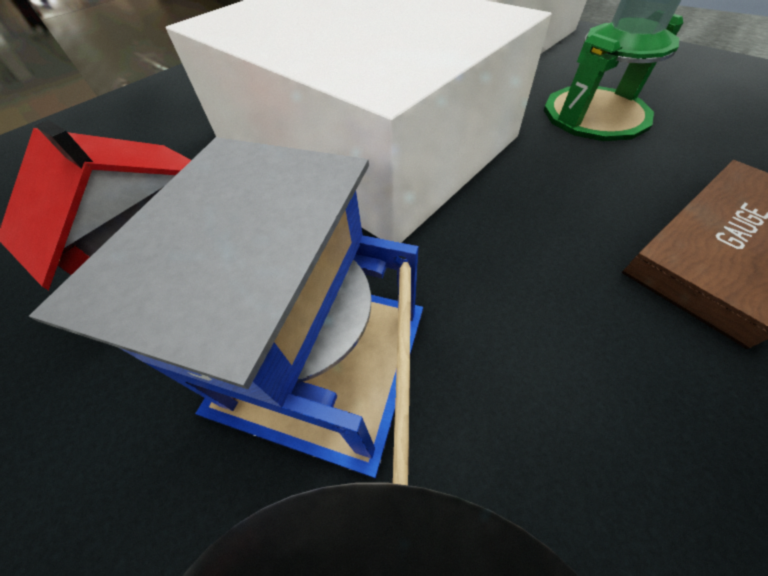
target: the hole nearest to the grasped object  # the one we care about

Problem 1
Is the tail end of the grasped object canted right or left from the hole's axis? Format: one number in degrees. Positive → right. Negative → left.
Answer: +15
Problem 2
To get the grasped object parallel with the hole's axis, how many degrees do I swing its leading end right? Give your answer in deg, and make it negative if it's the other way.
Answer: +15
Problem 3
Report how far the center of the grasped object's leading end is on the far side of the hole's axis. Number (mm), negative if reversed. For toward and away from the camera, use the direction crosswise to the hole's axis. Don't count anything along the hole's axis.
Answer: -3.2
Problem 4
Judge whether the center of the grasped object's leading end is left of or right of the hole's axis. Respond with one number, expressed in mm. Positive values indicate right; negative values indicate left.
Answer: +3.4
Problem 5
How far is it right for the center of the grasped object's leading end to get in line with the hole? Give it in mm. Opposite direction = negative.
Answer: -3.4
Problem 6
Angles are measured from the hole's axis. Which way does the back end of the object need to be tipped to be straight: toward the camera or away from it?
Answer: The back end needs to be tipped toward the camera.
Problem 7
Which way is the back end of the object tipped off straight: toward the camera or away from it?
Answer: The back end is tipped away from the camera.
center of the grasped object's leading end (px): (405, 262)
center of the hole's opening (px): (401, 261)
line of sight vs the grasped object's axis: 58°
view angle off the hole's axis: 53°
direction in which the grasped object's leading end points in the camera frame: [0.05, -0.89, 0.45]
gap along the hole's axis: 2.3 mm
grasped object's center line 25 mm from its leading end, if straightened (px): (396, 290)
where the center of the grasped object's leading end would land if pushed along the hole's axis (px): (406, 260)
